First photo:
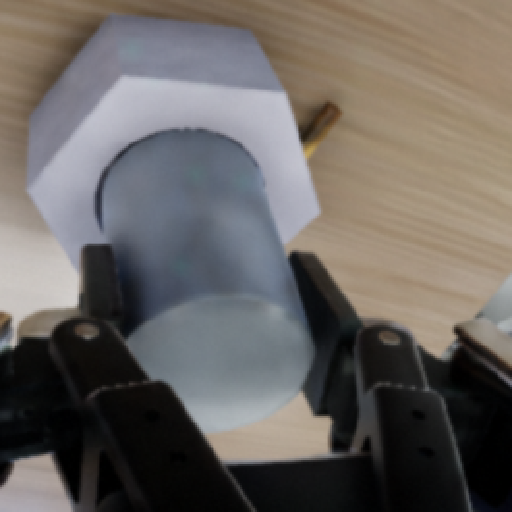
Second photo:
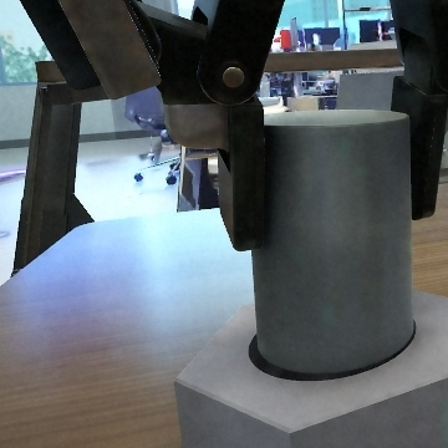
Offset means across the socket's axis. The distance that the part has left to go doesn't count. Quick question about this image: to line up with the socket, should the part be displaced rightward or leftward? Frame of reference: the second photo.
It should be displaced leftward.
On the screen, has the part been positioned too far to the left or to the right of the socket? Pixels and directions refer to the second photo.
It has been positioned too far to the right.
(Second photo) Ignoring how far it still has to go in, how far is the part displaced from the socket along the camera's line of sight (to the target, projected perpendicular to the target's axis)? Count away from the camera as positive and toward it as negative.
-2.5 mm
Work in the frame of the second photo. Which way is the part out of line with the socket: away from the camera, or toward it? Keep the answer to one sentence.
It is out of line toward the camera.
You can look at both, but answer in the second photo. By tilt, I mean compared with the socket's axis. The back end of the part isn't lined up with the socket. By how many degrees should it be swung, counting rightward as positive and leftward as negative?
-2°
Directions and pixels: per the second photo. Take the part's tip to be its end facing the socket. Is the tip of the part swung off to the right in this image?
No.
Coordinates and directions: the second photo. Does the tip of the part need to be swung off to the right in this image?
Yes.
